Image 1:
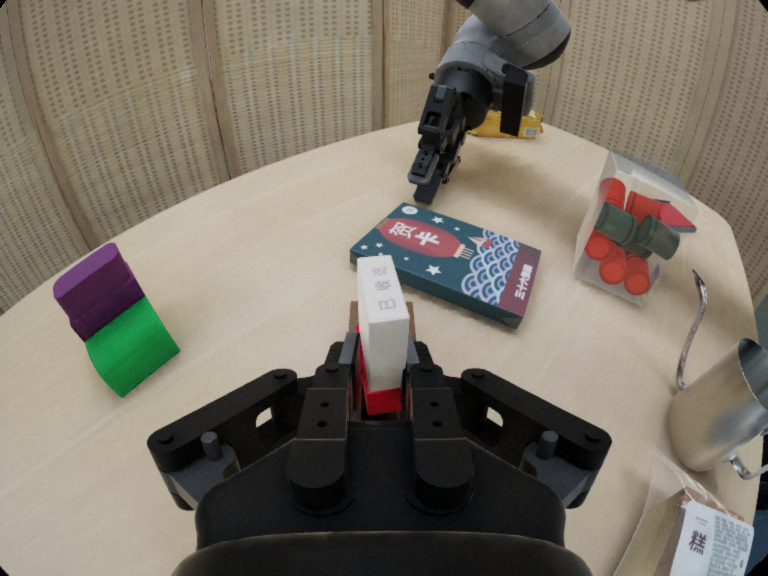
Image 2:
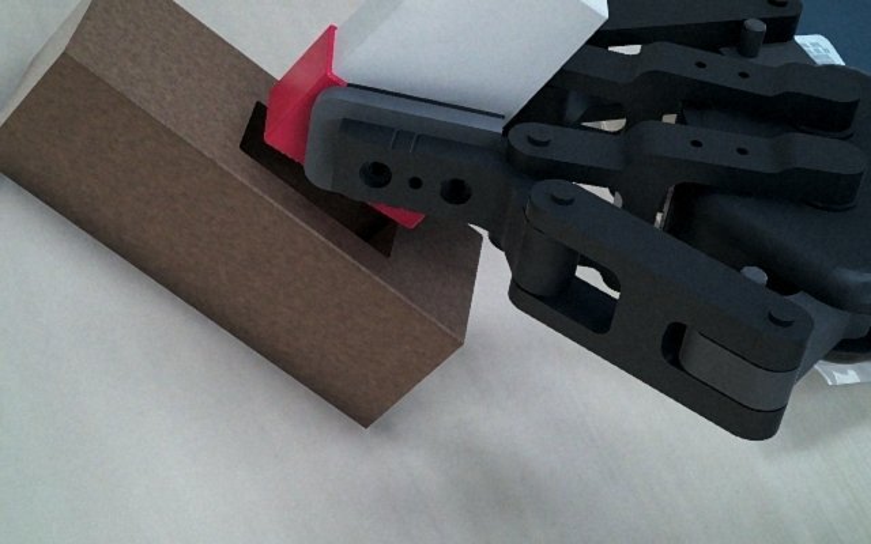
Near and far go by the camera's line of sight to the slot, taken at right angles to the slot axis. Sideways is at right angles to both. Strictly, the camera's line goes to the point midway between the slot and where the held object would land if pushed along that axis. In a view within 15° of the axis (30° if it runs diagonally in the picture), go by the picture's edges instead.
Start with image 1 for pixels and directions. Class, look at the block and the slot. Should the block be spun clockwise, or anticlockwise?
clockwise
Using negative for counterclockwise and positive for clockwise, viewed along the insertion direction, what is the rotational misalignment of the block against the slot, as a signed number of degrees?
-9°
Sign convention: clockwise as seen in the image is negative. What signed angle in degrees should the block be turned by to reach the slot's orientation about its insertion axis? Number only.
-9
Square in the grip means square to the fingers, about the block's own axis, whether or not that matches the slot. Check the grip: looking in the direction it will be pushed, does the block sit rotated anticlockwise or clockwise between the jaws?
It sits rotated anticlockwise between the jaws.
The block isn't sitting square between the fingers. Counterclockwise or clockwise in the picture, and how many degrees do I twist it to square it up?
Clockwise, 9°
